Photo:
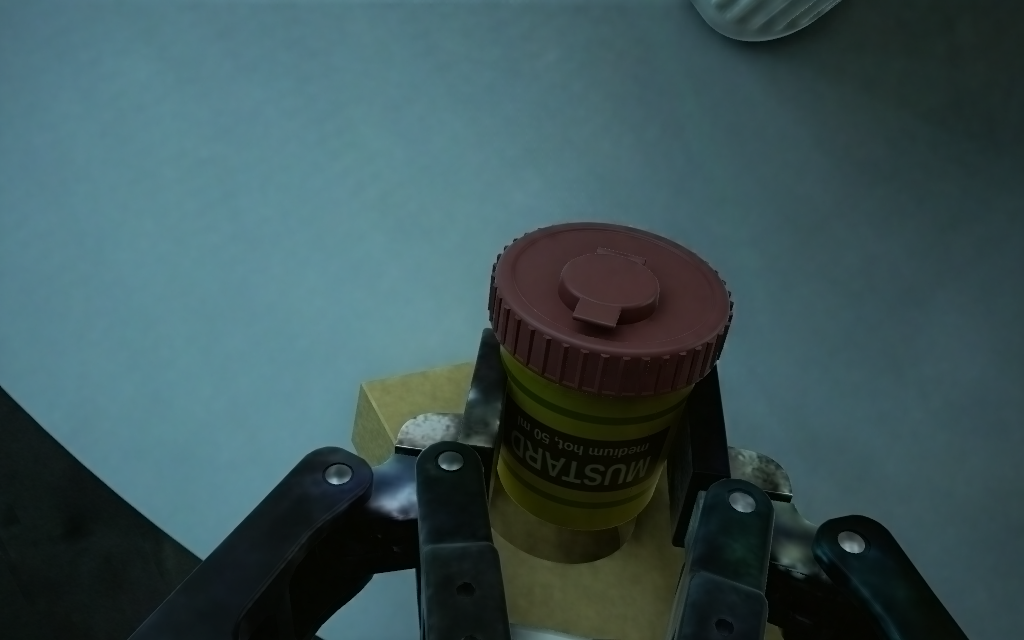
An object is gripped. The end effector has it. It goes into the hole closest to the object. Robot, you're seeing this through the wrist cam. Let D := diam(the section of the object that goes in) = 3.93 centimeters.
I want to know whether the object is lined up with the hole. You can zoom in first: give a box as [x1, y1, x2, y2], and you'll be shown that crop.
[210, 130, 720, 640]
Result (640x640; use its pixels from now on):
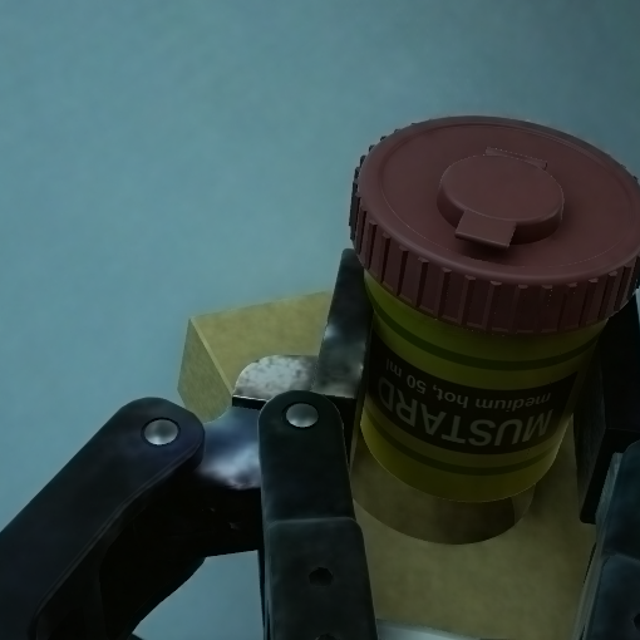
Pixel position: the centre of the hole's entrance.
(433, 453)
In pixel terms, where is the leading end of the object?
(458, 427)
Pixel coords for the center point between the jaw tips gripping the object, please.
(479, 304)
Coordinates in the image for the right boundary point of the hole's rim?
(533, 496)
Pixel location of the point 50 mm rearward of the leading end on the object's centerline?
(501, 211)
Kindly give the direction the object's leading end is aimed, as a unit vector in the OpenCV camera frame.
[-0.10, 0.80, 0.59]
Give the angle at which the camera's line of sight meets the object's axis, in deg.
45°
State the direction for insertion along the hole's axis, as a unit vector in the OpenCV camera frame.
[-0.23, 0.76, 0.61]
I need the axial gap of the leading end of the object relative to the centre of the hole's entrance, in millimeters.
6.9 mm
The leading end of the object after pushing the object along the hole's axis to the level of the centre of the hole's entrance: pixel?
(448, 450)
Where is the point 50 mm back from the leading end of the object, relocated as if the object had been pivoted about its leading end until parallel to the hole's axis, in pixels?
(542, 223)
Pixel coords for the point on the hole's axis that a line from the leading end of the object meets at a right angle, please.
(442, 429)
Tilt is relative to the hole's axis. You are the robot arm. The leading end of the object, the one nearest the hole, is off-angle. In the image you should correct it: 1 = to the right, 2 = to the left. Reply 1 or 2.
2
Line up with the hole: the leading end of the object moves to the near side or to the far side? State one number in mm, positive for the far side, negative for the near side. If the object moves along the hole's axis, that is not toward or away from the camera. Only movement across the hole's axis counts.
-2.3
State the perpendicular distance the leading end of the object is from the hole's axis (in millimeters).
3.4 mm
